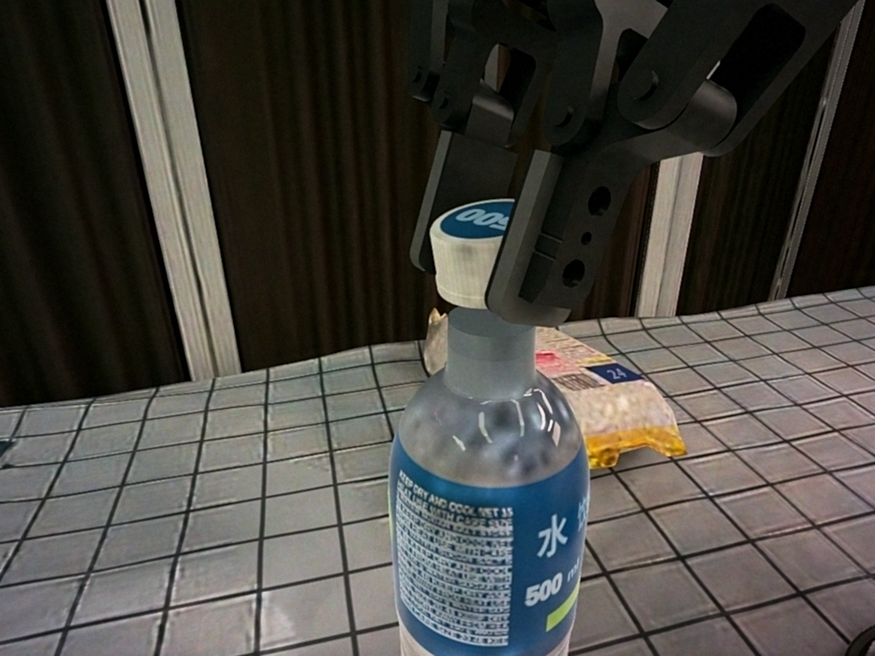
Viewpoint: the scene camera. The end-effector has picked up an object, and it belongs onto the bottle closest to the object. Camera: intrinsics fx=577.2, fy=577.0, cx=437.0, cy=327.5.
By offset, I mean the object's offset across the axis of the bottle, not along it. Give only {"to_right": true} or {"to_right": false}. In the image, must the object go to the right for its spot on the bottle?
{"to_right": false}
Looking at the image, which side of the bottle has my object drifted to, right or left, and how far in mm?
Right, 0.8 mm
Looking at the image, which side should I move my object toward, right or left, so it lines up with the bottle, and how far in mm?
Left, 0.8 mm
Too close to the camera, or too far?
Too close.
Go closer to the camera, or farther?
Farther.
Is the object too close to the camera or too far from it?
Too close
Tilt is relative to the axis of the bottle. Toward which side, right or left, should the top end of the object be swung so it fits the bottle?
right
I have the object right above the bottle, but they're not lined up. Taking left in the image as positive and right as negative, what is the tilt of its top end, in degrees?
7.4°
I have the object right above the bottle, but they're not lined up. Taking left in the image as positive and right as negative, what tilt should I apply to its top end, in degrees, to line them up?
-7.4°
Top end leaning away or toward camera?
toward
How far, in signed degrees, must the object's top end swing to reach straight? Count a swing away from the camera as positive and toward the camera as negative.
+6.2°
